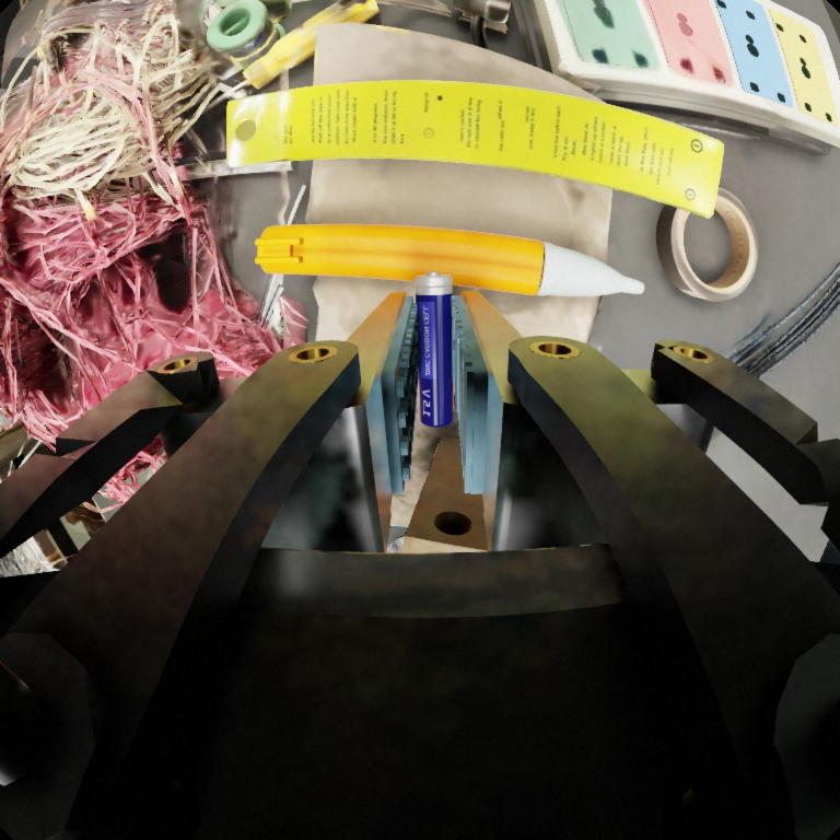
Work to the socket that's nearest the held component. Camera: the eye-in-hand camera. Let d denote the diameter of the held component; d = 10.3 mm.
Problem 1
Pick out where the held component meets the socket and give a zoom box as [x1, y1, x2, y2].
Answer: [280, 280, 610, 610]
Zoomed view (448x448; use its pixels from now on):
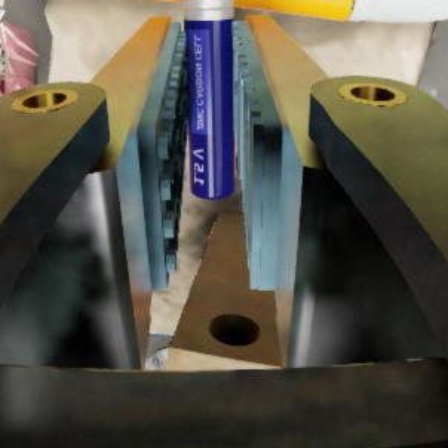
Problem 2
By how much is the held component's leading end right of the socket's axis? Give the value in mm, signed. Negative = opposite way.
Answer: -9.3
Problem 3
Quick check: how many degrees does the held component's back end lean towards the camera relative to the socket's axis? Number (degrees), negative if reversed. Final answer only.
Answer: 1
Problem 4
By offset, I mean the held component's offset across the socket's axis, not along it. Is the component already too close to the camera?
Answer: No
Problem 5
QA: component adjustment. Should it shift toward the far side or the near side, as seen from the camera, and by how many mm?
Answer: Near side, 7.0 mm
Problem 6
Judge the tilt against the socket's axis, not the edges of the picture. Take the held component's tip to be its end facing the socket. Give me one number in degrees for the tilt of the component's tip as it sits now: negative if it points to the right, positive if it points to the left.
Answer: -7°
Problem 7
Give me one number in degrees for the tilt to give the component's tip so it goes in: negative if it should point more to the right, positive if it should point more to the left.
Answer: +7°
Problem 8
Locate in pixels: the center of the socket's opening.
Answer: (234, 329)
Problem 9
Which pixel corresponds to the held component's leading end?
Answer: (213, 191)
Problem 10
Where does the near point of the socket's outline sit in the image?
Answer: (233, 345)
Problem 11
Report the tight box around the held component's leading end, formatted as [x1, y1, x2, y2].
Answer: [190, 182, 236, 200]
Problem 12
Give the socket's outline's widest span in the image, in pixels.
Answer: 52 px
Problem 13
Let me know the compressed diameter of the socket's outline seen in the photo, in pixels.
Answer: 31 px
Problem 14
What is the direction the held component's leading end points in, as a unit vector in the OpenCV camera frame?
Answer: [0.04, 0.92, 0.40]
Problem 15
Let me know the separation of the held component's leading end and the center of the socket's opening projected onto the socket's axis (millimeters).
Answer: 32.2 mm
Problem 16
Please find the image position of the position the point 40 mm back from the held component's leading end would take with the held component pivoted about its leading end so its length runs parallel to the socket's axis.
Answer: (232, 11)
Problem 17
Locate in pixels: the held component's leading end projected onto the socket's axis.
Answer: (253, 209)
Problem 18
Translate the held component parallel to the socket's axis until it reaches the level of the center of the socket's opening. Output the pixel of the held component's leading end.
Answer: (199, 307)
